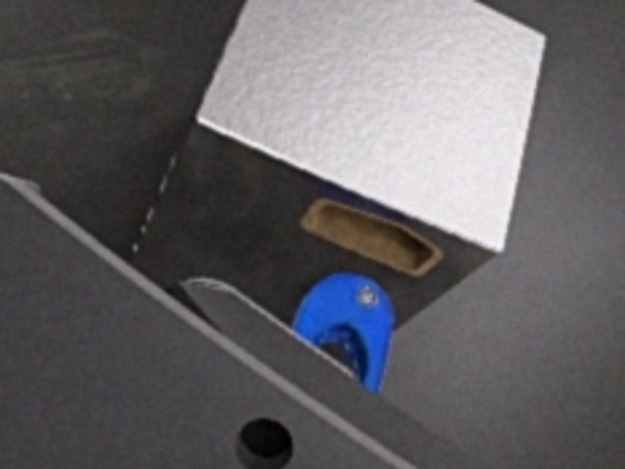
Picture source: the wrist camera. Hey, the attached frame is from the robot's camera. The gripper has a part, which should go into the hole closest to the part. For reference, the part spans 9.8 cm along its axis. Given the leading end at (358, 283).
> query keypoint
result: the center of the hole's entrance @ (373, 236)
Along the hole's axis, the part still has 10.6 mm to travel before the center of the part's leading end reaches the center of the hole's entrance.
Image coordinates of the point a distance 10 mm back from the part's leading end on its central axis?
(344, 327)

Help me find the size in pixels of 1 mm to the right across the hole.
5.1

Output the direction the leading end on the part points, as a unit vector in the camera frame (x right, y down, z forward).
[0.23, -0.72, 0.66]

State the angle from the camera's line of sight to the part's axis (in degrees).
61 deg

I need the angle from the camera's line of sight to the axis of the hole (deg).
62 deg

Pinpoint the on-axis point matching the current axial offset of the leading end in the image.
(359, 283)

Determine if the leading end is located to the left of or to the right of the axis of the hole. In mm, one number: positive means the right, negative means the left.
-0.3
